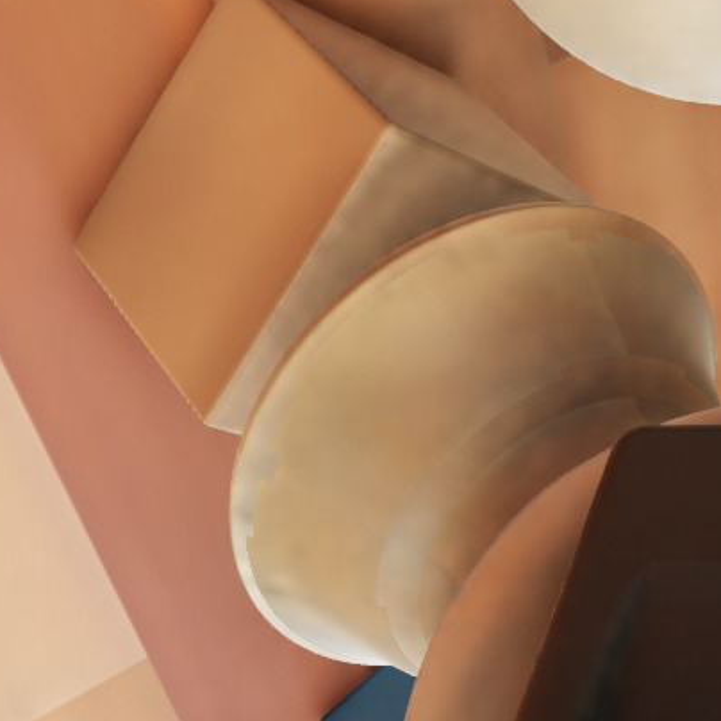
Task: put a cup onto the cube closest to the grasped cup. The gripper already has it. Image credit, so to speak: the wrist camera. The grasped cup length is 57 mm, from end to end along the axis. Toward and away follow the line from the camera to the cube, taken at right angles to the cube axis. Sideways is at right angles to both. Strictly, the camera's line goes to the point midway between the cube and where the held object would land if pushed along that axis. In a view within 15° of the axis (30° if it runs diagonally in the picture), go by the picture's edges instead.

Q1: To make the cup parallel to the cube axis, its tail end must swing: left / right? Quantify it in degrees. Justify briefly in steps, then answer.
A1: Leading end at x=475, y=430
10 mm back along its center line: x=541, y=505
If it were straight, that would be at x=542, y=505
The difference has a component of 1.0 px left
At about 13.77 px/mm, that's 1.0 / 13.77 = 0.1 mm
Its tail end leans asin(0.1 / 10) = 1° that way, so its leading end points right
=> 1° right
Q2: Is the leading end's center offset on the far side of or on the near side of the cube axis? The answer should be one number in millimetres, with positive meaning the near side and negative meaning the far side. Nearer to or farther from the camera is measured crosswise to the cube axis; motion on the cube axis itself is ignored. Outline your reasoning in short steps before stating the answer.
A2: Leading end at x=475, y=430, cube at x=422, y=324
Gap along the axis ≈ 18.4 mm
Pushed straight on, it lands at x=365, y=307
Its miss has a component of 50.7 px to the near side
Scale that way ≈ 8.79 px/mm
Offset = 50.7 / 8.79 = 5.8 mm
=> +5.8
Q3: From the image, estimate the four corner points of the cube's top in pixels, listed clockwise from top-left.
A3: x=394, y=121, x=626, y=232, x=446, y=498, x=198, y=425
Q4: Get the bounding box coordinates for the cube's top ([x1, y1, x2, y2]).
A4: [198, 121, 626, 498]
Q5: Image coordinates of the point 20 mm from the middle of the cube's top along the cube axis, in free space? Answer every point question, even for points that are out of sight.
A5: x=544, y=456
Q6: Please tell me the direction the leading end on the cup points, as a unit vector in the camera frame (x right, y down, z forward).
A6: [-0.56, -0.53, 0.64]
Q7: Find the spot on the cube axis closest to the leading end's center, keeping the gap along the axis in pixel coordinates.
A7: x=534, y=444
